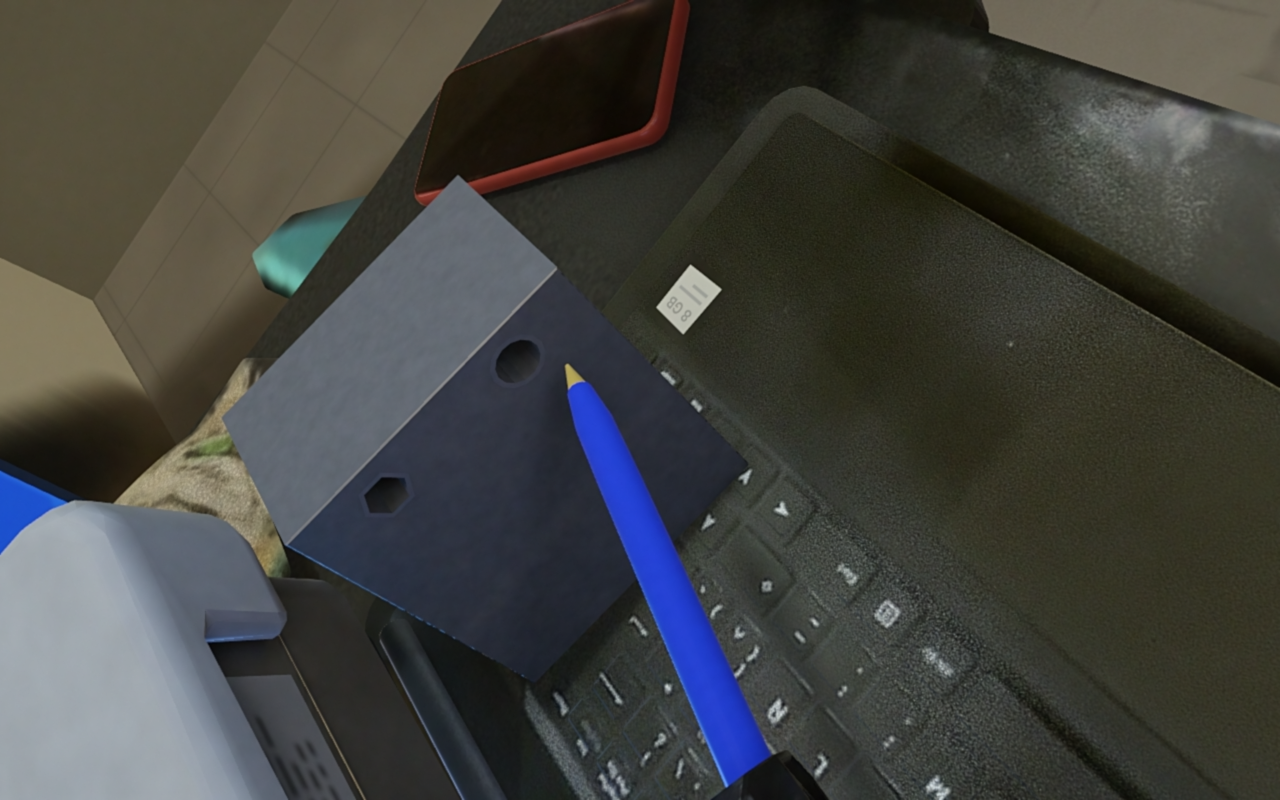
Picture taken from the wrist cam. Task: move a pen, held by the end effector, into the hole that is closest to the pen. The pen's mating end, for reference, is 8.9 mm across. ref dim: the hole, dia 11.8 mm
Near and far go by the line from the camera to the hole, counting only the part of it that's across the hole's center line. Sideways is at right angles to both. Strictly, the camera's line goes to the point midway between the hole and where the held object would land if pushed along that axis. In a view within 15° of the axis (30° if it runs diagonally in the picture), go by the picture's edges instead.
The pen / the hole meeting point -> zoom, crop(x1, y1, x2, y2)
crop(450, 270, 630, 450)
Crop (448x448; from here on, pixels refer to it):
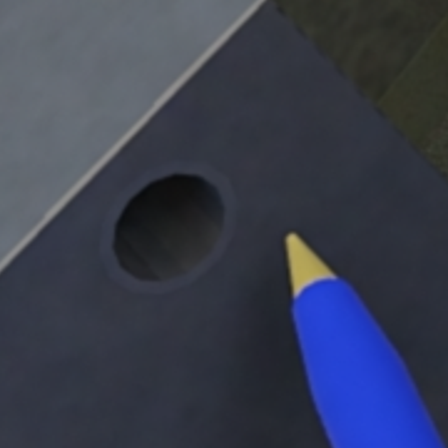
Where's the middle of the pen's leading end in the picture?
[292, 238]
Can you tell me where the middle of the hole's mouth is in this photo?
[169, 228]
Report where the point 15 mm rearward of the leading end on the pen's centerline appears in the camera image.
[335, 336]
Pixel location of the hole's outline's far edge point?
[202, 262]
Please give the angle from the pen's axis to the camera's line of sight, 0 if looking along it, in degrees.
40
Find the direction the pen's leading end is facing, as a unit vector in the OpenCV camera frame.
[-0.30, -0.61, 0.73]
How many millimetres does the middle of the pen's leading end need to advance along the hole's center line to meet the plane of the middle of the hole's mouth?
10 mm
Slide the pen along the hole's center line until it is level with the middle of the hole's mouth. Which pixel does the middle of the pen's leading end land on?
[242, 186]
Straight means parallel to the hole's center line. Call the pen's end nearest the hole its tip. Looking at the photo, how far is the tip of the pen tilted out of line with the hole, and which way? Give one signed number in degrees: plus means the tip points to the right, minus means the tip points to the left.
13°
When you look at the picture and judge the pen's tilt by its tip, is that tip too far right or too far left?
The tip is too far right.
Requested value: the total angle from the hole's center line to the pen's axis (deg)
13
